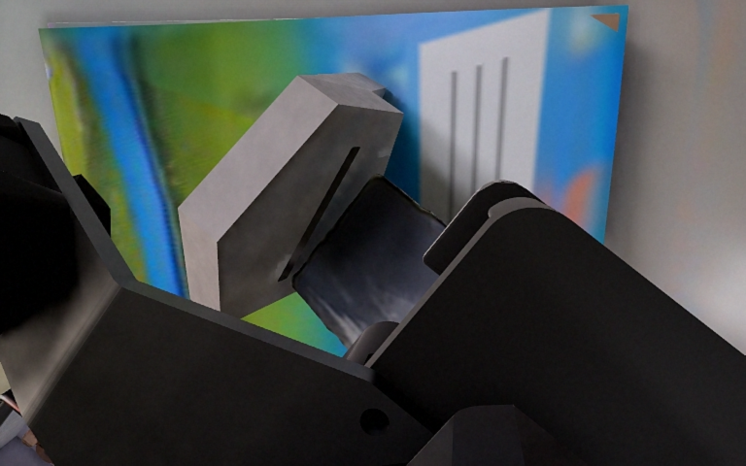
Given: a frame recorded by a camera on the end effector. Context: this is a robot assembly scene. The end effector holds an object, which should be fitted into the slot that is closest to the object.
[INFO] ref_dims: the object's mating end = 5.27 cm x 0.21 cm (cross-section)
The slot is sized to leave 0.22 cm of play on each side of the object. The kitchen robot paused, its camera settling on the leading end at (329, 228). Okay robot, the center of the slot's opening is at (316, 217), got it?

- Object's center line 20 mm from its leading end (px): (371, 266)
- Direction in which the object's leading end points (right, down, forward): [-0.73, -0.65, 0.21]
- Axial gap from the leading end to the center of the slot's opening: 4.4 mm
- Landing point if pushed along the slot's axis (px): (320, 220)
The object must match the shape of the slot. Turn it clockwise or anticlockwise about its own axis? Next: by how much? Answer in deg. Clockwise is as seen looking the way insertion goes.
9° anticlockwise
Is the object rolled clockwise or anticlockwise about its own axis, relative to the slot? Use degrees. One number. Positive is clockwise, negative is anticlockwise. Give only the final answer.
9
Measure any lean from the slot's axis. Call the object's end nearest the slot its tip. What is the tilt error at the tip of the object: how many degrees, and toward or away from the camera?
3° toward the camera
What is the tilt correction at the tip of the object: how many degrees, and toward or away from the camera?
3° away from the camera
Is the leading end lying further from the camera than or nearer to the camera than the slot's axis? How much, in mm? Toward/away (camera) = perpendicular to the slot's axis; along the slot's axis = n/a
4.1 mm further
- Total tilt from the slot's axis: 4°
